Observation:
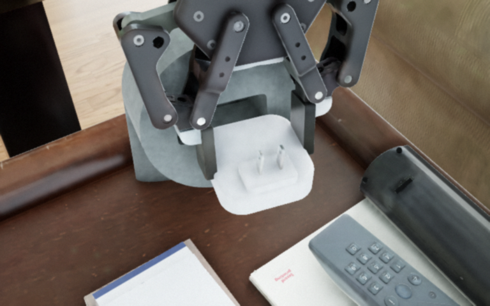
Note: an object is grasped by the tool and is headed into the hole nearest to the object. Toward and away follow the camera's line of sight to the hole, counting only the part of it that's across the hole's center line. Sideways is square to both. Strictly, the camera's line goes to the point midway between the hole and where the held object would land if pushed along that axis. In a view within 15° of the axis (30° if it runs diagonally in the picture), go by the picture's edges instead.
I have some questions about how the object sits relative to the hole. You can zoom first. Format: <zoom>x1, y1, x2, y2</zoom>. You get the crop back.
<zoom>100, 40, 320, 260</zoom>
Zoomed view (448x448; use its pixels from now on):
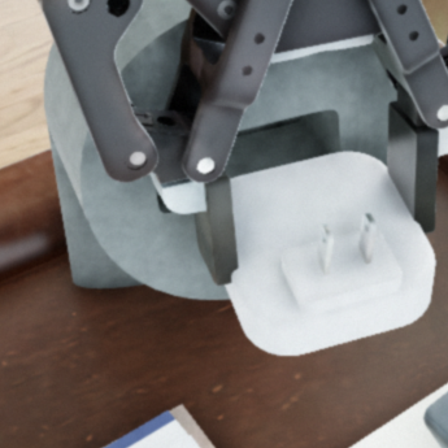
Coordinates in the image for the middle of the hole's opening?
[249, 160]
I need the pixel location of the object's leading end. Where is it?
[287, 184]
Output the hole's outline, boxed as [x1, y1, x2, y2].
[149, 106, 341, 215]
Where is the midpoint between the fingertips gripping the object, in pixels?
[315, 252]
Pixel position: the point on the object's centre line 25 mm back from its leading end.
[314, 238]
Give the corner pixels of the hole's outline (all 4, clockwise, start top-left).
[149, 151], [338, 106], [341, 169], [158, 215]
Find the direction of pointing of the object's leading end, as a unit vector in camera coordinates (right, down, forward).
[-0.33, -0.68, 0.65]
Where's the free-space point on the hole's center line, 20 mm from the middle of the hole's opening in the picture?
[270, 192]
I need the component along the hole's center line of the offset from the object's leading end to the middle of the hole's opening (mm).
3.5
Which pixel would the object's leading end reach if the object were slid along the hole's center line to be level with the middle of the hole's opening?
[283, 179]
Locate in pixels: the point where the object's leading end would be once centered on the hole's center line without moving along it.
[252, 166]
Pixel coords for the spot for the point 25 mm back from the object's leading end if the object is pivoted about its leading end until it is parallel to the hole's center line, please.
[316, 224]
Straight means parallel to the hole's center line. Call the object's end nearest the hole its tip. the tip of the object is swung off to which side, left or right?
right
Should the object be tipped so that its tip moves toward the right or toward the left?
Its tip should move toward the left.
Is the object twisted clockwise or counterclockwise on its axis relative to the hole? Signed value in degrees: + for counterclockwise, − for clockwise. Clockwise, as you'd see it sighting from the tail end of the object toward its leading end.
0
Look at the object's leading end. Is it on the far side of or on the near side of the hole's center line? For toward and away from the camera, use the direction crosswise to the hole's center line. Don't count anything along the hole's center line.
far side
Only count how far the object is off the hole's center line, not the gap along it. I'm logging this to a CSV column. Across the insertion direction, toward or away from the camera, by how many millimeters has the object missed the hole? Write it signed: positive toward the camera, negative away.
-13.8
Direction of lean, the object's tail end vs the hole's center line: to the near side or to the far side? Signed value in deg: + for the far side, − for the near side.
10
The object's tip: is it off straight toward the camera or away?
Toward, by 10°.
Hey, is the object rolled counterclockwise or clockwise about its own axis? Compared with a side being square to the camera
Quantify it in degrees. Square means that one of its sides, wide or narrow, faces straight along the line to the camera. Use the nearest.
20° clockwise
